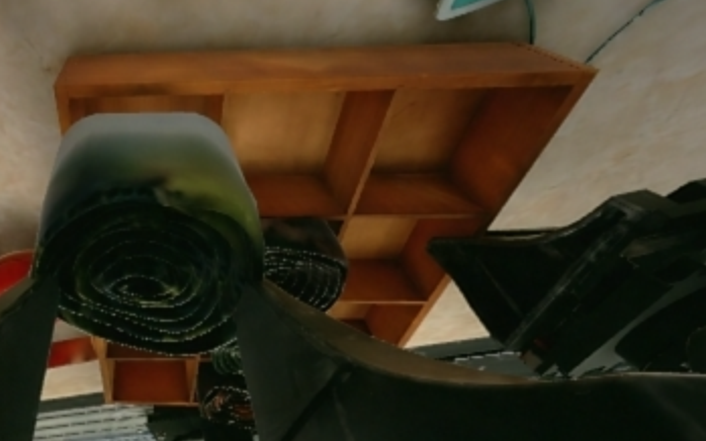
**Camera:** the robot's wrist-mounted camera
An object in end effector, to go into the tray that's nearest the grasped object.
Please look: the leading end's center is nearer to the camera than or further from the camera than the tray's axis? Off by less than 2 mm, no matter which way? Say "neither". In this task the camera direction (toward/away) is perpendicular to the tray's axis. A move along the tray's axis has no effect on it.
nearer

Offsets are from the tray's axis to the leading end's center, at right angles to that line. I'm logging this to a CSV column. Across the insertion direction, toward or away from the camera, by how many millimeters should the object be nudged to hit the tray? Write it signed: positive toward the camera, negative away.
-11.3

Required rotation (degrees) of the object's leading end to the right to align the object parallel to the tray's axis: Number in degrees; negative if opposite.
0

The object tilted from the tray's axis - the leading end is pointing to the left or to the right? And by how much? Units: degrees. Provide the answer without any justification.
0 deg

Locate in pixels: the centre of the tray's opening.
(146, 163)

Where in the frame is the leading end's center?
(144, 188)

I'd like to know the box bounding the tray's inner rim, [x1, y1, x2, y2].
[67, 93, 224, 217]

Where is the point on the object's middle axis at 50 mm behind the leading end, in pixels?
(142, 266)

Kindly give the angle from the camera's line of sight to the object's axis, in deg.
36 deg

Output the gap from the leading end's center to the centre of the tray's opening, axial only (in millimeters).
40.7 mm

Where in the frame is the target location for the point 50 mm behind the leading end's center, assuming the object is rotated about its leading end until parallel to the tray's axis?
(143, 266)

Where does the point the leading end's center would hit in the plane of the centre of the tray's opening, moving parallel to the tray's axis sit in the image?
(144, 146)
